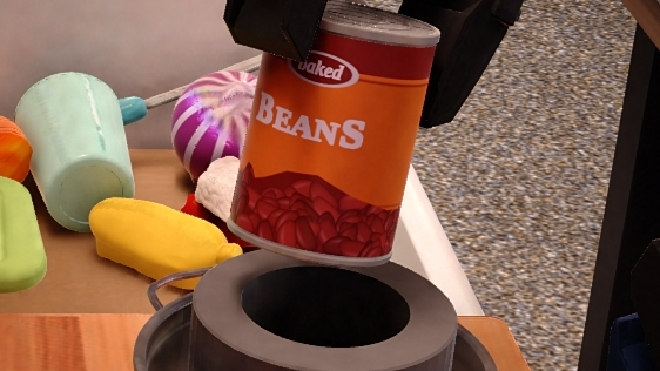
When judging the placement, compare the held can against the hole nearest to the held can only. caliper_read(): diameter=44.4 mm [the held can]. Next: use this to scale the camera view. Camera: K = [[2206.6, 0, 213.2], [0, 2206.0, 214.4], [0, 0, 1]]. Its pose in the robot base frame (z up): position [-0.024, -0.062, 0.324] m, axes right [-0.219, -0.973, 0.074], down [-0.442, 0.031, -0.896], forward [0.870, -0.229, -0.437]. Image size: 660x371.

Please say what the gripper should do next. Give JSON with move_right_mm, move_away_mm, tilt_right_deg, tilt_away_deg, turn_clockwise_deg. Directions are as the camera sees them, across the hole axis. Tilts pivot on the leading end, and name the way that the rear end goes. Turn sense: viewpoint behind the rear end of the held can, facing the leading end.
{"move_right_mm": 6.2, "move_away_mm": -2.8, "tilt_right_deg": -6, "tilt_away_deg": -13, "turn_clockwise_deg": 0}

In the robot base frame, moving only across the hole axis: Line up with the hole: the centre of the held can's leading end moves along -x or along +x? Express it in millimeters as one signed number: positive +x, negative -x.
-4.5

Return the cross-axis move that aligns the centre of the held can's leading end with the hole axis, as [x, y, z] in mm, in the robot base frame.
[-4.5, -5.0, 0.0]

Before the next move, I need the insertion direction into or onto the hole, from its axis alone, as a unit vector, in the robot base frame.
[0.00, 0.00, -1.00]

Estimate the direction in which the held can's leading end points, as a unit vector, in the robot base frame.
[-0.18, 0.16, -0.97]

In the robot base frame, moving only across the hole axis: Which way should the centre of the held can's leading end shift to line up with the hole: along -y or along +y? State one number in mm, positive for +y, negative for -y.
-5.0
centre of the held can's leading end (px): (308, 241)
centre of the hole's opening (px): (325, 305)
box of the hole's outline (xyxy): [240, 265, 410, 347]
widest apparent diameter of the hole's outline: 170 px
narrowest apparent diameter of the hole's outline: 80 px
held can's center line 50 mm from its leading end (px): (347, 57)
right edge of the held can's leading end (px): (391, 258)
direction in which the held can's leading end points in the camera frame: [-0.19, 0.95, 0.24]
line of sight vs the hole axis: 62°
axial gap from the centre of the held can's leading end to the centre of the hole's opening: 17.1 mm
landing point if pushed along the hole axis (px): (302, 298)
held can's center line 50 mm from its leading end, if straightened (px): (327, 65)
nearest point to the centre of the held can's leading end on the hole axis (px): (331, 248)
